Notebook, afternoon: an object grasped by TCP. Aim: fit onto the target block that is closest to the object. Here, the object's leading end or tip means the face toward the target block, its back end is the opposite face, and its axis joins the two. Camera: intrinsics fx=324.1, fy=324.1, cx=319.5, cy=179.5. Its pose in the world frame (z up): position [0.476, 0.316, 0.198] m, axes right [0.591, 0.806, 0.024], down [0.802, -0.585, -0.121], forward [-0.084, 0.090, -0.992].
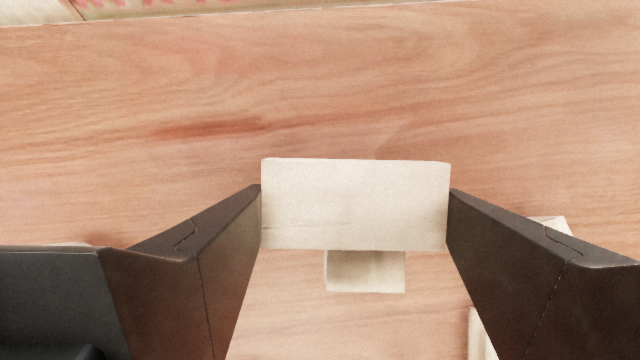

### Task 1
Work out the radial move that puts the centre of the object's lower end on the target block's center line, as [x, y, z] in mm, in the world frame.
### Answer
[19.7, -6.6, 0.0]

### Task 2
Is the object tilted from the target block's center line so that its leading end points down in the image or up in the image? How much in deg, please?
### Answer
14° up

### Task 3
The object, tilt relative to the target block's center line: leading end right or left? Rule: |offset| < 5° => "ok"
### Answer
ok

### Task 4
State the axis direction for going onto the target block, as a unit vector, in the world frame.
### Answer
[0.00, 0.00, -1.00]

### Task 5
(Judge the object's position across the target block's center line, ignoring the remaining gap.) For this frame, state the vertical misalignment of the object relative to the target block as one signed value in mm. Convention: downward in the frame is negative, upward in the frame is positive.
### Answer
+20 mm

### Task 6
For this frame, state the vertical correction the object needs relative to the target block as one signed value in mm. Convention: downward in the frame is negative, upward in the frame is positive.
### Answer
-20 mm

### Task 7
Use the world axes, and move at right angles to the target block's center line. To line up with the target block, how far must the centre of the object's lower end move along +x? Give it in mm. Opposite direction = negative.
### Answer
20

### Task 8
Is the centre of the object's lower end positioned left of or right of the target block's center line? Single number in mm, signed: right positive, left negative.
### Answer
-6

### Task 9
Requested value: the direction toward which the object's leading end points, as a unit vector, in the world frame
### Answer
[-0.18, 0.15, -0.97]
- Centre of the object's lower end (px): (350, 199)
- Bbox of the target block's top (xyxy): [325, 212, 406, 294]
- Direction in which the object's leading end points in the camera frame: [-0.01, -0.12, 0.99]

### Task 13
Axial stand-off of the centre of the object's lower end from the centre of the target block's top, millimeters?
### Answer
Unclear when looking along the axis: about 0 to 11 mm. A look from the side would help.
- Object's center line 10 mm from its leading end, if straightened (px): (354, 197)
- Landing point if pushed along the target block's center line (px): (348, 200)
